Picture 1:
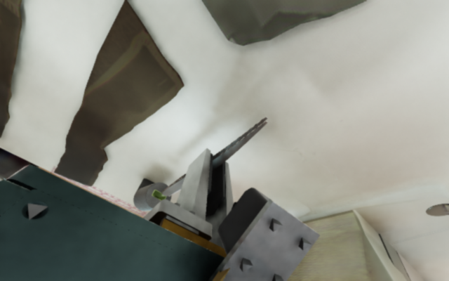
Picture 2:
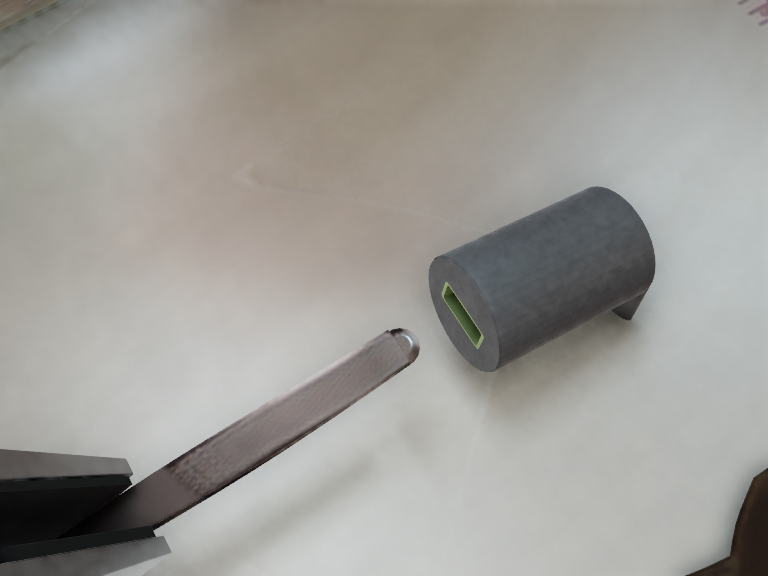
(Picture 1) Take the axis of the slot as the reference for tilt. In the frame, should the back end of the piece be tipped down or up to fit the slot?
down

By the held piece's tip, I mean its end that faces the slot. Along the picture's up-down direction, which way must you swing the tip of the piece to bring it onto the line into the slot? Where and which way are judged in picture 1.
Upward

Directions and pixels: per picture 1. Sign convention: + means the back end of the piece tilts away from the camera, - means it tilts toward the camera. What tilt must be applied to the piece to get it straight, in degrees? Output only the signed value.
-5

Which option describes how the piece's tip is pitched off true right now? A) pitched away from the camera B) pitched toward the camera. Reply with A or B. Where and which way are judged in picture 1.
B

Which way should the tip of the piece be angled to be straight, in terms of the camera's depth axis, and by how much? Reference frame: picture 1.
Away from the camera, 5°
